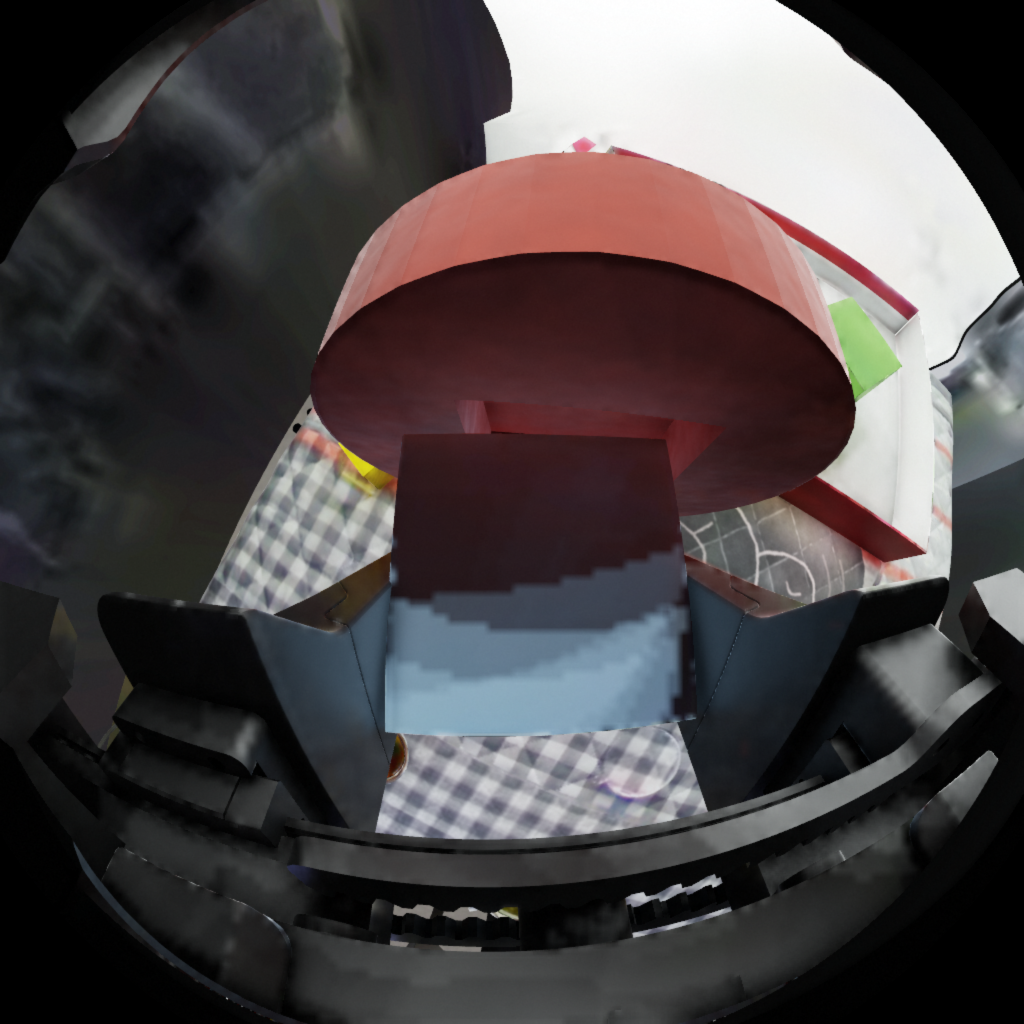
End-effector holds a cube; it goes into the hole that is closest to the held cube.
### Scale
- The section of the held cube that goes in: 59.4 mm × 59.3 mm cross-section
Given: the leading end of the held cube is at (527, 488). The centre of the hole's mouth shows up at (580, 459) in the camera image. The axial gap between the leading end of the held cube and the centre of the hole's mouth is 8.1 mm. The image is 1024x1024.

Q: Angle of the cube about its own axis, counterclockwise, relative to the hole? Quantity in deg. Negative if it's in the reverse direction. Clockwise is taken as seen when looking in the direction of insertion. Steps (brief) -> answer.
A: Across its leading end, its midline runs from (421, 488) to (630, 489)
Matched to the hole, that would run from (423, 491) to (632, 485)
So it's rolled about 5° clockwise
Answer: -5
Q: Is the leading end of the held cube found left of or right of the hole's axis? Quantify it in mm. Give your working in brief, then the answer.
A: Leading end at (527, 488), hole at (580, 459)
Gap along the axis ≈ 8.1 mm
Pushed straight in, it lands at (530, 460)
Its miss has a component of 49.6 px left
Scale that way ≈ 3.6 px/mm
Offset = 49.6 / 3.6 = 13.8 mm
Answer: left, 13.8 mm
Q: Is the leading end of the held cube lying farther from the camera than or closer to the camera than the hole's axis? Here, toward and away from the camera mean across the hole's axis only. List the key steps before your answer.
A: Leading end at (527, 488), hole at (580, 459)
Gap along the axis ≈ 8.1 mm
Pushed straight in, it lands at (530, 460)
Its miss has a component of 4.9 px farther from the camera
Scale that way ≈ 1.26 px/mm
Offset = 4.9 / 1.26 = 3.9 mm
Answer: farther
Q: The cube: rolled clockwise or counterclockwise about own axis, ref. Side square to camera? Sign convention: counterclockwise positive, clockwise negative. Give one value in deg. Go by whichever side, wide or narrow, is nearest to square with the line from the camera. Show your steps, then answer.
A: Across its leading end, its midline runs from (421, 488) to (630, 489)
Square to the camera, that would run from (423, 491) to (632, 485)
So it's rolled about 5° clockwise
Answer: -5
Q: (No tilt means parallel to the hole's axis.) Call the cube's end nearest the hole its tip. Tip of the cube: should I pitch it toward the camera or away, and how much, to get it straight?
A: Toward, 7°
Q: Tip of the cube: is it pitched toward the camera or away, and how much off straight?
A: Away, 7°
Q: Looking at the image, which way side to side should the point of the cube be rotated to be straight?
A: Right
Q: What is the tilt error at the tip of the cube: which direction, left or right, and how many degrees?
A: Left, 7°
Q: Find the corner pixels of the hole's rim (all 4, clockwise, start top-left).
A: (451, 399), (728, 426), (655, 498), (483, 483)
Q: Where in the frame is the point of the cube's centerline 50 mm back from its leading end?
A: (532, 674)
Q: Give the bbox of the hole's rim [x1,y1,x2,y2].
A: [451, 399, 728, 498]
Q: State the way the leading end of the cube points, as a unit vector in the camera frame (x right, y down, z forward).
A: [-0.01, -0.94, 0.34]
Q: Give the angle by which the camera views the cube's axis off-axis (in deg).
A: 67°
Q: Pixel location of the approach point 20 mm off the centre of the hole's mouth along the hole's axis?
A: (575, 531)
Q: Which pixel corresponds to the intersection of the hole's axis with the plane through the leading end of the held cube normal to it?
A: (578, 488)
